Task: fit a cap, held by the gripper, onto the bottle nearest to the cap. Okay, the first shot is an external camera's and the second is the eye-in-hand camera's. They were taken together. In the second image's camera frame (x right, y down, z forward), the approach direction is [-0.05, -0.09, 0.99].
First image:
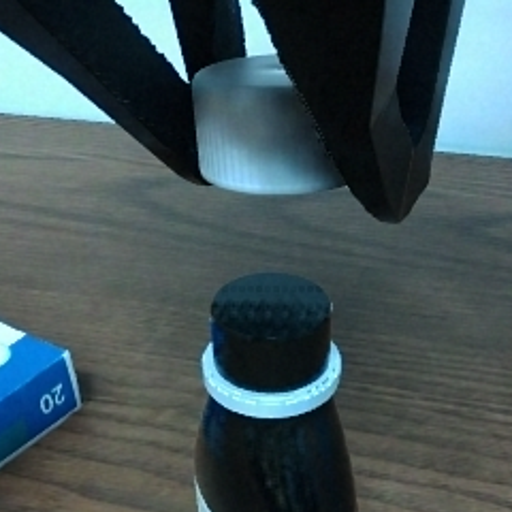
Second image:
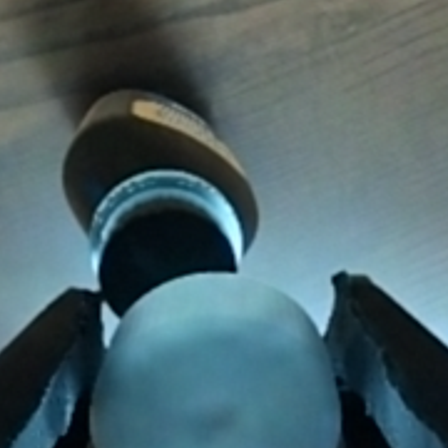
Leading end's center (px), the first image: (289, 165)
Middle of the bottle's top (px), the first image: (271, 303)
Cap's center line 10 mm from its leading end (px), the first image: (285, 104)
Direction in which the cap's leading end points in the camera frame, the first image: [0.03, 0.83, 0.55]
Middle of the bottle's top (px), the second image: (167, 276)
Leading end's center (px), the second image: (216, 375)
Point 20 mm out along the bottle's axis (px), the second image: (172, 325)
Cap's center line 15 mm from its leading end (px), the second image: (215, 431)
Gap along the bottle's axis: 31.4 mm
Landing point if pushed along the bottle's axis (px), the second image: (199, 287)
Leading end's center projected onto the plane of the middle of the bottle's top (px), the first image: (288, 316)
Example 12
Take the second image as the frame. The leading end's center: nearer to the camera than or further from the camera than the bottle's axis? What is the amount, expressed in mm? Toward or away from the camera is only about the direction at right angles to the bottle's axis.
Further, 3.1 mm
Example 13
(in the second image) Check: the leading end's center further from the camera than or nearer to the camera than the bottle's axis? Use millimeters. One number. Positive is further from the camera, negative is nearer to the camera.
3.1
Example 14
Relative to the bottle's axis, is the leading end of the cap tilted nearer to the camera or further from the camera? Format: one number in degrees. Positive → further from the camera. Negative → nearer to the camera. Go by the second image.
4
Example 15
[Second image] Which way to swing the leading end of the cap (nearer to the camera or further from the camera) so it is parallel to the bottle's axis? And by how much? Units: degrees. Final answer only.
Nearer, 4 degrees
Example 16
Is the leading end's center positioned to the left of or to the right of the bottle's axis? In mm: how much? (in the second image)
Right, 5.2 mm
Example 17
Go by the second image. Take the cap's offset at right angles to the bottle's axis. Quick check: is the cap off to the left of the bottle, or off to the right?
It's off to the right.
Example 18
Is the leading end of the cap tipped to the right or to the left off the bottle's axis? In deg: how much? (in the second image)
Right, 6 degrees
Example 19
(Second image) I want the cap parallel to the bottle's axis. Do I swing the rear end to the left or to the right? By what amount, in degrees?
Right, 6 degrees
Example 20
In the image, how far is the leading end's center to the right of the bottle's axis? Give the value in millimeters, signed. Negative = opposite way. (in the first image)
3.4
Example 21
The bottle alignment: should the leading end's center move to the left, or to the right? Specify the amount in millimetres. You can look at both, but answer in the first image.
Left, 3.4 mm
